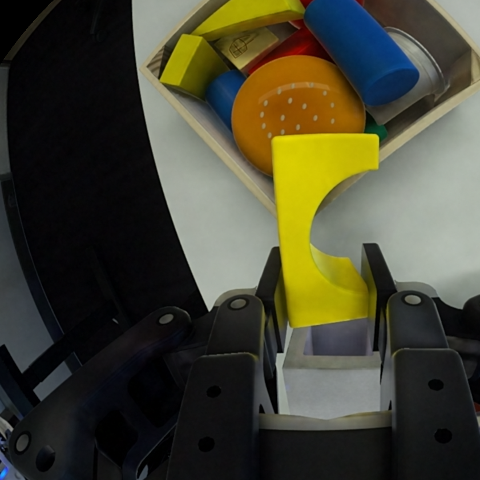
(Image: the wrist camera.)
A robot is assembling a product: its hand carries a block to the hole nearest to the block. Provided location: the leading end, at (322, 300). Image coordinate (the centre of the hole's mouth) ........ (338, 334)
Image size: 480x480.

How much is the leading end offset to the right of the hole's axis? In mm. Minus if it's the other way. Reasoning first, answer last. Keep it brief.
Leading end at (322, 300), hole at (338, 334)
Gap along the axis ≈ 27.5 mm
Pushed straight in, it lands at (325, 356)
Its miss has a component of 14.2 px left
Scale that way ≈ 2.19 px/mm
Offset = 14.2 / 2.19 = 6.5 mm
Answer: -6.5
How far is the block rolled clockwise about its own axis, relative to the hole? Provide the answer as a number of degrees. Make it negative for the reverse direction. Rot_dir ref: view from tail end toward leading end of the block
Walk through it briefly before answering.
Across its leading end, its midline runs from (286, 305) to (358, 295)
Matched to the hole, that would run from (286, 300) to (359, 300)
So it's rolled about 15° counterclockwise
Answer: -15
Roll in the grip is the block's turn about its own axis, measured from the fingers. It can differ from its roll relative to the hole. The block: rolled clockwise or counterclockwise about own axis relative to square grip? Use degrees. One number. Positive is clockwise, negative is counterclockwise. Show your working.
Across its leading end, its midline runs from (286, 305) to (358, 295)
Square in the fingers, that would run from (286, 301) to (359, 299)
So it's rolled about 11° counterclockwise
Answer: -11
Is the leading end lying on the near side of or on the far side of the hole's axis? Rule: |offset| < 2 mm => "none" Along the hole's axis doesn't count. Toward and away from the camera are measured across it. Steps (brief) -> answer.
Leading end at (322, 300), hole at (338, 334)
Gap along the axis ≈ 27.5 mm
Pushed straight in, it lands at (325, 356)
Its miss has a component of 21.6 px to the near side
Scale that way ≈ 1.29 px/mm
Offset = 21.6 / 1.29 = 16.7 mm
Answer: near side
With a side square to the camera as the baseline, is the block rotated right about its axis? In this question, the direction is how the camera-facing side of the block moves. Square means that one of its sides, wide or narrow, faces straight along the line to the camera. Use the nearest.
yes
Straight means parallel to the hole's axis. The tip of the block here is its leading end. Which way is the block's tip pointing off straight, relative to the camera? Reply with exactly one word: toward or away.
away
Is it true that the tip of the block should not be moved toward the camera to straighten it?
No
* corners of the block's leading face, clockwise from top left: (283, 285), (347, 277), (370, 317), (289, 330)
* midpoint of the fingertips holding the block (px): (325, 267)
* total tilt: 6°
